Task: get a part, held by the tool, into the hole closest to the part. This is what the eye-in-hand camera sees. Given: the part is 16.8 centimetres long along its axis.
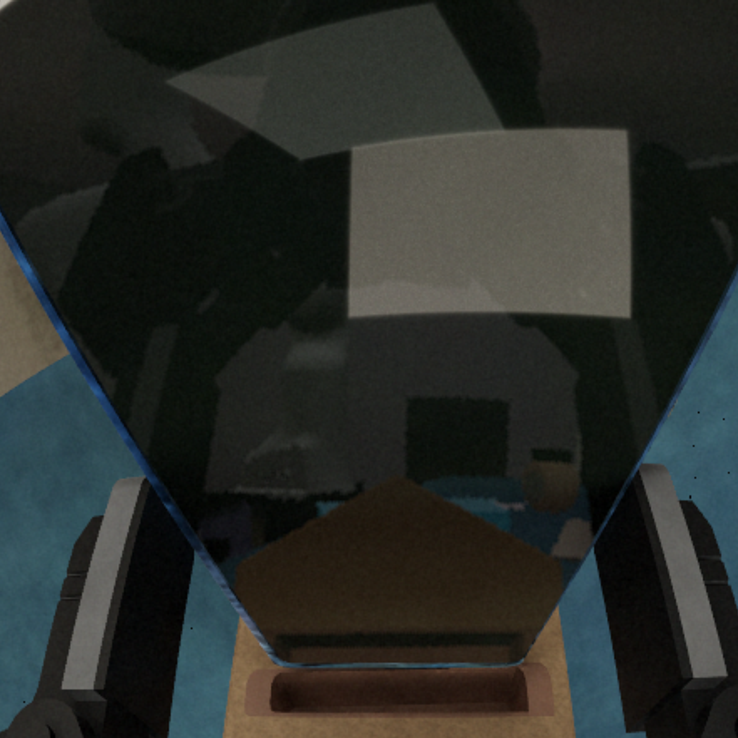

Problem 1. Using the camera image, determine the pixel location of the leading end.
(396, 655)

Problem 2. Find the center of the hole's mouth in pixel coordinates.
(398, 689)

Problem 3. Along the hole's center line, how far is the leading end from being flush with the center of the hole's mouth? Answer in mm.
6.2 mm

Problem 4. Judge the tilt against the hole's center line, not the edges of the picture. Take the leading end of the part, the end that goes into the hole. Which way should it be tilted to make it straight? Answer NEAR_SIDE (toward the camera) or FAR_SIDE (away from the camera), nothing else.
NEAR_SIDE

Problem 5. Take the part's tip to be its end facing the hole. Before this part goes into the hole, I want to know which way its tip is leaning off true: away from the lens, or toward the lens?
Away from the lens

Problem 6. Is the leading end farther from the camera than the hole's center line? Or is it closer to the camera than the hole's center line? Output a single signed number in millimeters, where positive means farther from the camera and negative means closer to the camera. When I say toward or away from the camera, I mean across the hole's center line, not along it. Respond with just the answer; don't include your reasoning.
+8.1

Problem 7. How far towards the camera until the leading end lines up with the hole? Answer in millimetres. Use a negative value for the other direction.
+8.1

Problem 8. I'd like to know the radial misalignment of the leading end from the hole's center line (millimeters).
8.1
